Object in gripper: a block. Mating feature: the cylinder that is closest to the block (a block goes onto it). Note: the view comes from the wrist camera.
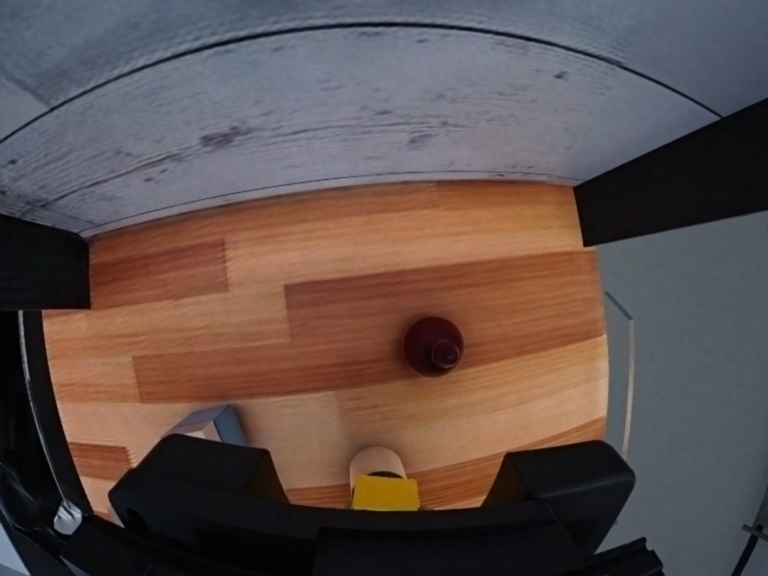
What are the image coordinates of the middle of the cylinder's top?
(381, 495)
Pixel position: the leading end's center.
(383, 501)
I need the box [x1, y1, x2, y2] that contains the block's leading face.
[352, 473, 416, 525]
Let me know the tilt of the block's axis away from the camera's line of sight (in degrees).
34
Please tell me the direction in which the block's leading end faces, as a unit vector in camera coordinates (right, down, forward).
[0.00, 0.04, 1.00]
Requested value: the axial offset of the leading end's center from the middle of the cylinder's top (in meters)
0.007
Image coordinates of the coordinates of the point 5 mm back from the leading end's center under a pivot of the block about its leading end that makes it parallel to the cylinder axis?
(384, 506)
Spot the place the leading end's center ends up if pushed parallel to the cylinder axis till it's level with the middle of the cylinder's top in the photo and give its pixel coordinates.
(381, 494)
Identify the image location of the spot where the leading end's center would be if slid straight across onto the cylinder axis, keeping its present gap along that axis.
(382, 501)
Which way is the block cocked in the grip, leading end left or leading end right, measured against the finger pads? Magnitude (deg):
0°
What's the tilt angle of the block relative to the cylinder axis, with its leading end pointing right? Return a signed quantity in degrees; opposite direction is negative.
7
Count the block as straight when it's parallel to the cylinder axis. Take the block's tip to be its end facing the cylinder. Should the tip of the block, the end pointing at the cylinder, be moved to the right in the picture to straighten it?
No
